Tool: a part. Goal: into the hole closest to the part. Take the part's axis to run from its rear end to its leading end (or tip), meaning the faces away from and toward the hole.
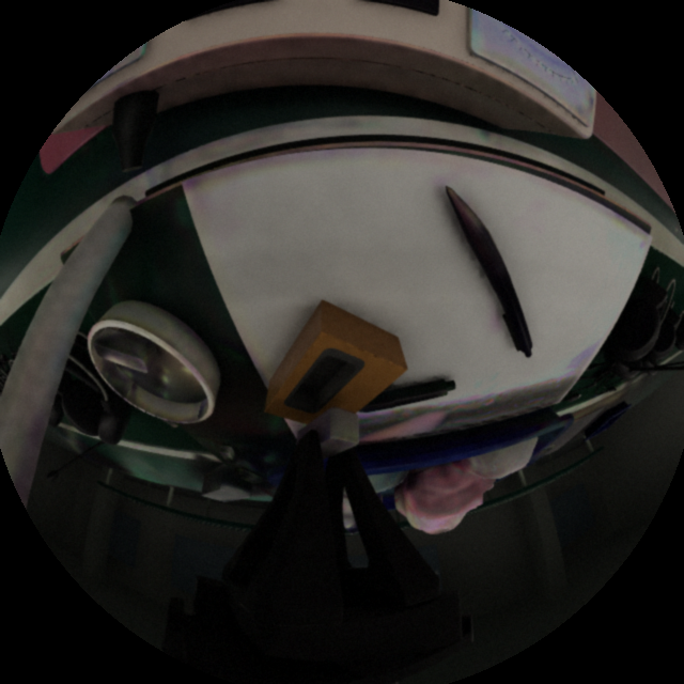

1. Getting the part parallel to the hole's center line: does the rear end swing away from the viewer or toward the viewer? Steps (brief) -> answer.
If it were straight, the part would be seen about 61° from end-on
It's seen about 66° from end-on
Its rear end leans 66 - 61 = 5° away from the viewer, so its leading end points toward the viewer
Final answer: Toward

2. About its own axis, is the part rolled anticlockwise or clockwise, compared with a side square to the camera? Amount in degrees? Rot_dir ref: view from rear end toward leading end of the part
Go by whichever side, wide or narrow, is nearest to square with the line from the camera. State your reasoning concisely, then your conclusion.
Across its leading end, its midline runs from (312, 418) to (337, 424)
Square to the camera, that would run from (311, 420) to (339, 422)
So it's rolled about 28° clockwise
Final answer: Clockwise, 28 degrees

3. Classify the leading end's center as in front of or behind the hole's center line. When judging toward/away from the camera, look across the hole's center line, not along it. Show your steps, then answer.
Leading end at (325, 421), hole at (320, 386)
Gap along the axis ≈ 8.3 mm
Pushed straight in, it lands at (325, 407)
Its miss has a component of 21.1 px away from the viewer
Scale that way ≈ 1.17 px/mm
Offset = 21.1 / 1.17 = 18.0 mm
Final answer: Behind

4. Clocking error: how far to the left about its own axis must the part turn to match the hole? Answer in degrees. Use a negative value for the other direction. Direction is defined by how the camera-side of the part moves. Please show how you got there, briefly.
Across its leading end, its midline runs from (312, 418) to (337, 424)
Matched to the hole, that would run from (312, 418) to (337, 424)
So it's rolled about 0°
Final answer: 0

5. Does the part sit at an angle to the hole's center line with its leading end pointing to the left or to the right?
Right

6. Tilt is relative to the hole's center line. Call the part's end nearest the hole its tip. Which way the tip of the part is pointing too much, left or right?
It points too much to the right.
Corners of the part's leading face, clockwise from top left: (297, 429), (332, 403), (359, 411), (320, 435)
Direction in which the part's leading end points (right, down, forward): [0.02, -0.74, 0.67]
